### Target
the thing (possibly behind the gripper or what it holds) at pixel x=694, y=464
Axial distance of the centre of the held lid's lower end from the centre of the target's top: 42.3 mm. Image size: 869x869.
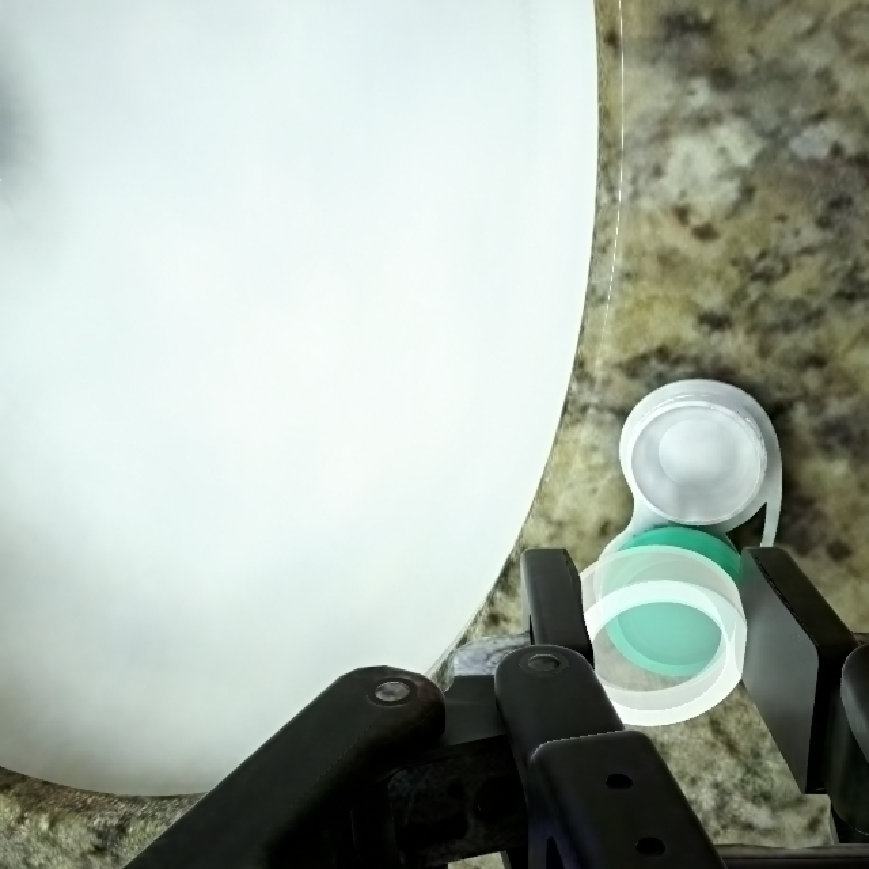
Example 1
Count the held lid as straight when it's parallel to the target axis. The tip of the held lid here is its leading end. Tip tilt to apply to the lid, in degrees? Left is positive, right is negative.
-17°
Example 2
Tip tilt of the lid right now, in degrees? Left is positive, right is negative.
+17°
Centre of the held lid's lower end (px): (647, 623)
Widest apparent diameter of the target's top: 140 px
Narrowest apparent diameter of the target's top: 125 px
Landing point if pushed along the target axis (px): (670, 518)
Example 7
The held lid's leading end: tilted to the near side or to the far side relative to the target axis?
Near side
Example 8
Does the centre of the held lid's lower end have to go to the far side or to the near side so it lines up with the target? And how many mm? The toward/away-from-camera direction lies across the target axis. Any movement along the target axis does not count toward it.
Near side, 13 mm
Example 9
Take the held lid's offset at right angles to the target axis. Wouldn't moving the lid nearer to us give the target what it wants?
Yes
